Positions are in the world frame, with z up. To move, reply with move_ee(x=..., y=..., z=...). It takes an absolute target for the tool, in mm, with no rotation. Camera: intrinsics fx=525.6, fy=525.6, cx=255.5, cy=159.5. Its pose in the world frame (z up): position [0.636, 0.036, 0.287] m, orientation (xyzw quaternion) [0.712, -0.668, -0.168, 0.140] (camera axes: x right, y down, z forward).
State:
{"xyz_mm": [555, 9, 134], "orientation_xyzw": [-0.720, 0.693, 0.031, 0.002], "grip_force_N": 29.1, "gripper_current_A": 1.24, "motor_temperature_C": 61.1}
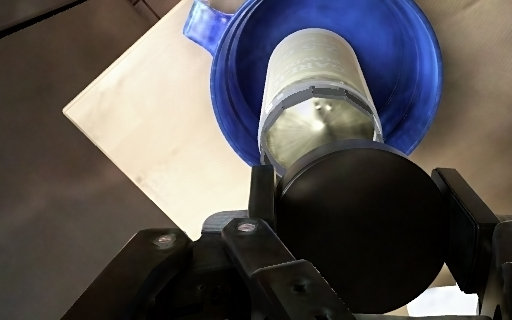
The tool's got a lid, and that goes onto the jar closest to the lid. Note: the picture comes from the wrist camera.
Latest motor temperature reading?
61.1 C
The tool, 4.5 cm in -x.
move_ee(x=510, y=9, z=134)
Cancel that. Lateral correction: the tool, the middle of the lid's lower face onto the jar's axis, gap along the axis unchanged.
move_ee(x=560, y=17, z=134)
